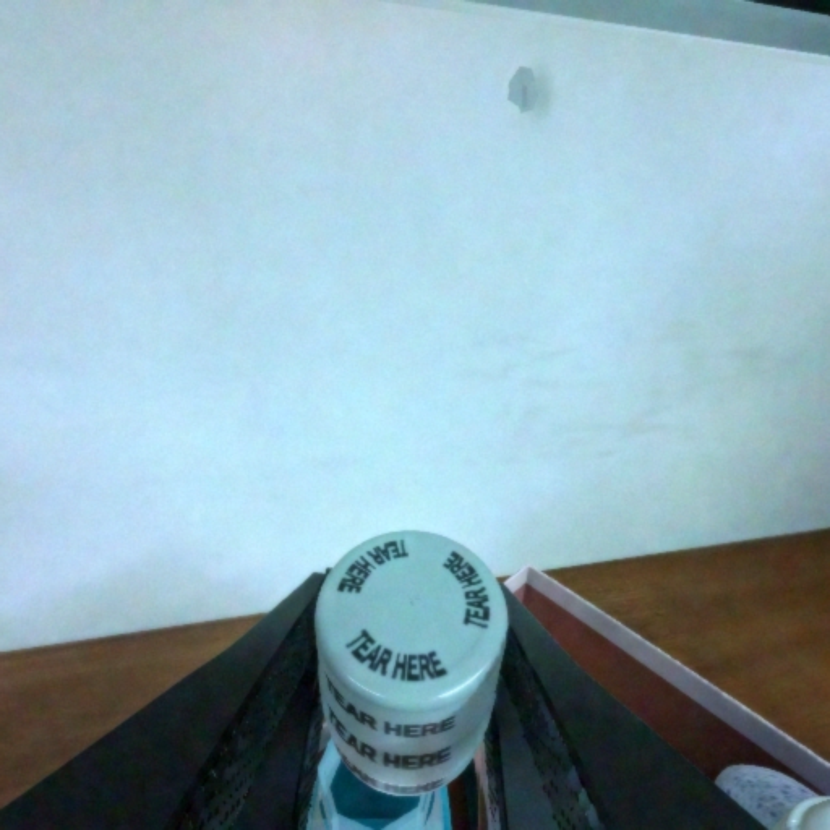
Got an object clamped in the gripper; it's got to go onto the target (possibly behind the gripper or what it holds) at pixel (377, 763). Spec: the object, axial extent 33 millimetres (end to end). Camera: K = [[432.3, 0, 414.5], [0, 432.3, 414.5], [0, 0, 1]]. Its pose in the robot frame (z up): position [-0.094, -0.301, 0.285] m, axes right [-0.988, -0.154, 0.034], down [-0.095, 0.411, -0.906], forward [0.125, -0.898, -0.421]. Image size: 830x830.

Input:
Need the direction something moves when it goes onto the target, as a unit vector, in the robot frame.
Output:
[0.00, 0.00, -1.00]
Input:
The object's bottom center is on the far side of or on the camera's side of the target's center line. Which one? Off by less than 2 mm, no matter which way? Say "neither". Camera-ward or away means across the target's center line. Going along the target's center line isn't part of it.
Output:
neither
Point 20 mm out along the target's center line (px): [377, 708]
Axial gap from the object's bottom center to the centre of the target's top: 24.2 mm
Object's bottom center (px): [406, 697]
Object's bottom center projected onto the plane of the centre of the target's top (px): [404, 765]
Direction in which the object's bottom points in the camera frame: [-0.04, 0.84, 0.55]
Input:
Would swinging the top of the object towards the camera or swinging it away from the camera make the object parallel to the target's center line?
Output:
Away
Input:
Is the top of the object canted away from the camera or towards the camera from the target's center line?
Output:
Towards
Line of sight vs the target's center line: 26°
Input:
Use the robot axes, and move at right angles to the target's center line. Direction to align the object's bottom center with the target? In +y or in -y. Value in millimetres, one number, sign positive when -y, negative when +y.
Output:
-0.7
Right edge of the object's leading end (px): [484, 696]
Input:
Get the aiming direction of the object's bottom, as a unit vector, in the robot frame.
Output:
[0.02, -0.14, -0.99]
